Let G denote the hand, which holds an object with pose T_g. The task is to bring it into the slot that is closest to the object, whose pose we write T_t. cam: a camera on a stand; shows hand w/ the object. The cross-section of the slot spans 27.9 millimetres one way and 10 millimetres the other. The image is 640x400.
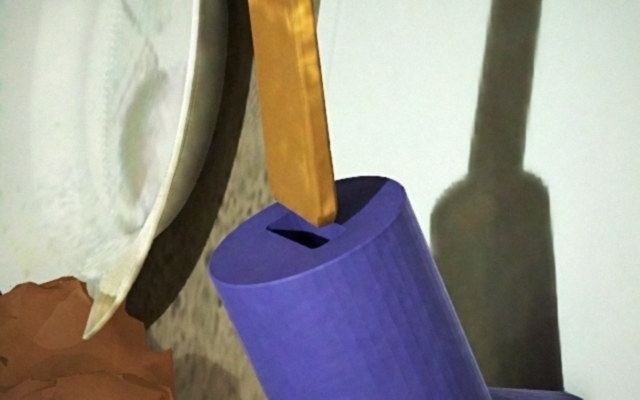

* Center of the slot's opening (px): x=305, y=228
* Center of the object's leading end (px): x=304, y=211
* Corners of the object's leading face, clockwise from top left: x=271, y=200, x=293, y=193, x=339, y=223, x=317, y=230
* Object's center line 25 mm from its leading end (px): x=292, y=113
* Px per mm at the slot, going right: 4.3
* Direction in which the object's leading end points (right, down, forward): [0.11, 0.90, 0.43]
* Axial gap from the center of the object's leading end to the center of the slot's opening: 4 mm
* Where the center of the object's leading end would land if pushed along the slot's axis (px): x=311, y=227

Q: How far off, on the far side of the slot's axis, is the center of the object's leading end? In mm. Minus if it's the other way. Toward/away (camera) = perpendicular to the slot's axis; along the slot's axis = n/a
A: -1

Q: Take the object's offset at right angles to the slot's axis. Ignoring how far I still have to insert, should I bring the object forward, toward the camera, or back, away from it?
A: I should bring it back.

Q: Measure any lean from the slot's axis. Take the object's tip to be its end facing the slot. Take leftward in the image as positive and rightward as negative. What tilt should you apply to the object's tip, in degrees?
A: -15°

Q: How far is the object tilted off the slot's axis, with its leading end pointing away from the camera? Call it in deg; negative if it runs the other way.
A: 6

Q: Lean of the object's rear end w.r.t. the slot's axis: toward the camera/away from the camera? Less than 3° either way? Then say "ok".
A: Toward
